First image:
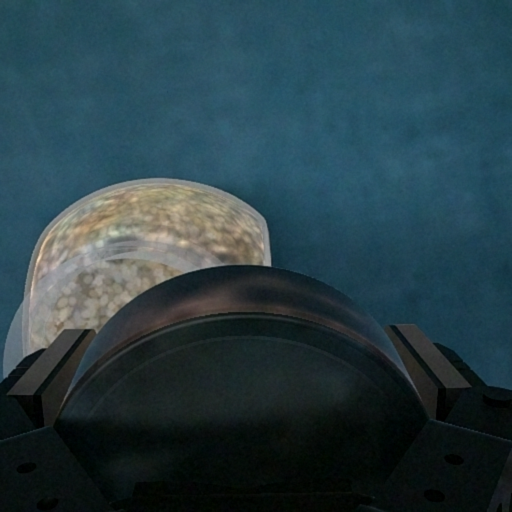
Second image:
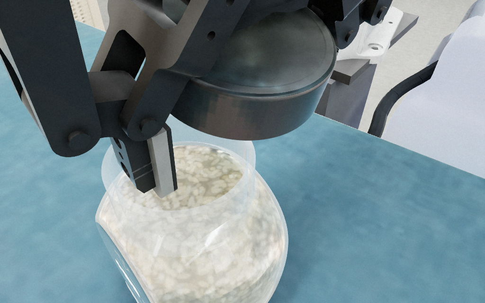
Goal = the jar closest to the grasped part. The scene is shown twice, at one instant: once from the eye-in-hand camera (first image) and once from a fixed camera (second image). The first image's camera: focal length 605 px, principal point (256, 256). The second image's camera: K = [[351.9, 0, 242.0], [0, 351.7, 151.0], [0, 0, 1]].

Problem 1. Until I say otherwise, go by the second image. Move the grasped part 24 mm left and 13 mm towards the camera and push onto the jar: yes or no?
No. Tilt the grasped part's tail end 9° left and 11° away from the camera, pivoting on its leading end. Then make that move, and push it straight on.
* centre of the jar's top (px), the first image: (129, 370)
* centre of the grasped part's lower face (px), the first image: (241, 421)
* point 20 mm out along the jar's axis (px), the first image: (111, 397)
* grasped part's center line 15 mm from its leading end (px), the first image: (243, 472)
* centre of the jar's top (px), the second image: (180, 155)
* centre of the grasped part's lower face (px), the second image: (235, 73)
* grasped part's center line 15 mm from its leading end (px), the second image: (242, 40)
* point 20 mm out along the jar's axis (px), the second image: (173, 115)
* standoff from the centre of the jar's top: 28 mm
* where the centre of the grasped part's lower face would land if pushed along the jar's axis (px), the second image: (236, 131)
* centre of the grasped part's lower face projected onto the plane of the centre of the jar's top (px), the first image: (242, 379)

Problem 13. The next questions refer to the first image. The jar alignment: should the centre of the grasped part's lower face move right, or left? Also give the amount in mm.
left, 26 mm

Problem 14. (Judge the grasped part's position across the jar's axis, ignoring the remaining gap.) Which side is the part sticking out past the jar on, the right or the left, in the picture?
right
